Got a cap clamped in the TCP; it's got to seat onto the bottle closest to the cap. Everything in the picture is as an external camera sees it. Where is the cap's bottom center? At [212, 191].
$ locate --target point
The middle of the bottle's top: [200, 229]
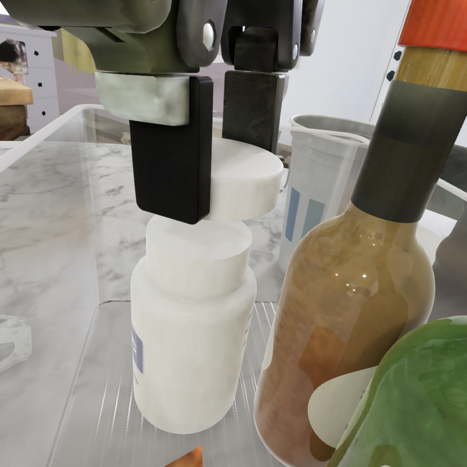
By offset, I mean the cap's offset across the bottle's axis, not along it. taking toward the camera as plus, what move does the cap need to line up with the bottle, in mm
-1.6 mm
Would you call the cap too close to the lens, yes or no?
Yes
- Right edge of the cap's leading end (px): [276, 198]
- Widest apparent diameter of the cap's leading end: 133 px
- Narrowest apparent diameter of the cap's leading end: 52 px
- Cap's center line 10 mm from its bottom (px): [215, 164]
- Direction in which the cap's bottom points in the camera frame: [-0.13, 0.86, 0.49]
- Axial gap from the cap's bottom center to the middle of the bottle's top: 17.0 mm
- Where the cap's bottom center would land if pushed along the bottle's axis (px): [207, 232]
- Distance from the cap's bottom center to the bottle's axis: 3.3 mm
